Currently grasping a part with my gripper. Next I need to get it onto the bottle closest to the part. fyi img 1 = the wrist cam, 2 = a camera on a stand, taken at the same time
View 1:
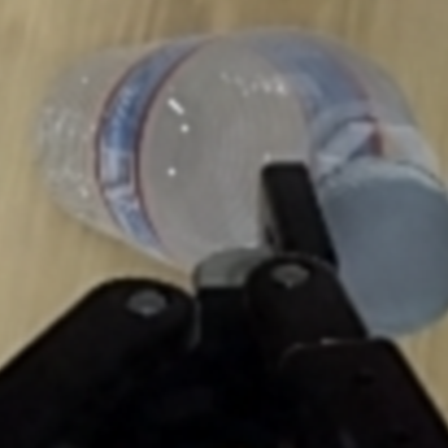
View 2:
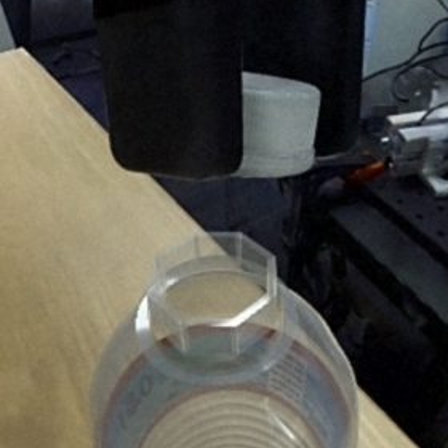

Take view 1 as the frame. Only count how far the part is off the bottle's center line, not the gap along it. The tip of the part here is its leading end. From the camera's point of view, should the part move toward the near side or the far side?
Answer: Toward the far side.
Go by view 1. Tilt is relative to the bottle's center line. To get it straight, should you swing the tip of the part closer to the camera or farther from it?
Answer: closer
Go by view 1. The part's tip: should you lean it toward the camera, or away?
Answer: toward
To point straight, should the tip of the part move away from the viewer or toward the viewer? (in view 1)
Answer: toward
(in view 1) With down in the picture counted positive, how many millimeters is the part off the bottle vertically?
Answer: 10.2 mm
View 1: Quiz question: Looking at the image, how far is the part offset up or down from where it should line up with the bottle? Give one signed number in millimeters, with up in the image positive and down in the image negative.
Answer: -10.2 mm
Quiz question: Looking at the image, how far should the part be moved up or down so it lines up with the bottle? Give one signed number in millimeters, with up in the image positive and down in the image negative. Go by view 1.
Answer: +10.2 mm
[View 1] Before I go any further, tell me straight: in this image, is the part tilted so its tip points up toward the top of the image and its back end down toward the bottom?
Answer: Yes
